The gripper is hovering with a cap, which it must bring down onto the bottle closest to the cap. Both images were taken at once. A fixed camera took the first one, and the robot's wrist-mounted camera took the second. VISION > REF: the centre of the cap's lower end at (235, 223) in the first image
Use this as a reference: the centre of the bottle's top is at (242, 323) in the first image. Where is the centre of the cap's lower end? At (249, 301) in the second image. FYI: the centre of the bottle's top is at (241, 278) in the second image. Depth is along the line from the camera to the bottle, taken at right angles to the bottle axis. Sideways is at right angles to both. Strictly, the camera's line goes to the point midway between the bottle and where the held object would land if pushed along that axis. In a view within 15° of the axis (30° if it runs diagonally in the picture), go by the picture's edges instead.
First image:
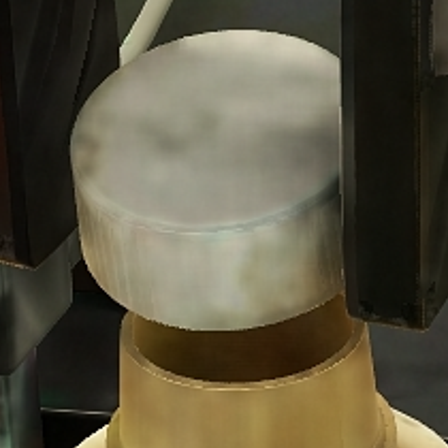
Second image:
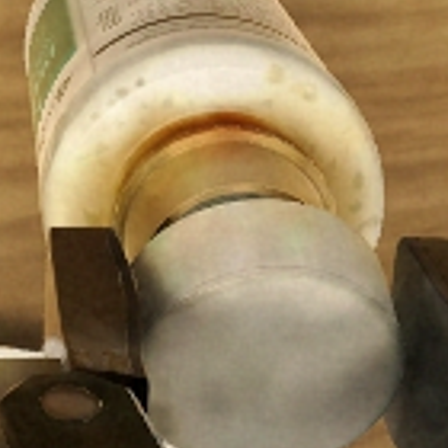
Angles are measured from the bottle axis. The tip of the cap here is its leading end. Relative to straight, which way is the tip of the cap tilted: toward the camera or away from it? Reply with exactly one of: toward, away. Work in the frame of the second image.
toward
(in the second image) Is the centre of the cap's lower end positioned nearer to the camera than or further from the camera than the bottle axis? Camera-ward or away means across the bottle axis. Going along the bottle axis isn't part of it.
nearer
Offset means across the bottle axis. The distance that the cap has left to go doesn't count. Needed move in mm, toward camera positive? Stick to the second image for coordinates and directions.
-1.8 mm
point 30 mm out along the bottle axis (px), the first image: (221, 21)
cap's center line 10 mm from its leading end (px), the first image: (221, 140)
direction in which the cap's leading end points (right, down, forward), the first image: [0.18, 0.76, 0.62]
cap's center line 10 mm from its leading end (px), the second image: (266, 368)
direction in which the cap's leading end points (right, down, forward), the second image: [0.00, -0.50, 0.87]
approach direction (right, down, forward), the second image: [0.03, -0.25, 0.97]
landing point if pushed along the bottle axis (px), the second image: (235, 264)
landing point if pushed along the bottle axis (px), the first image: (241, 313)
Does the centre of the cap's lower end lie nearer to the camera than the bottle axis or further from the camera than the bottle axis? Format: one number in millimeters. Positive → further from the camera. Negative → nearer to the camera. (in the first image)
+1.8
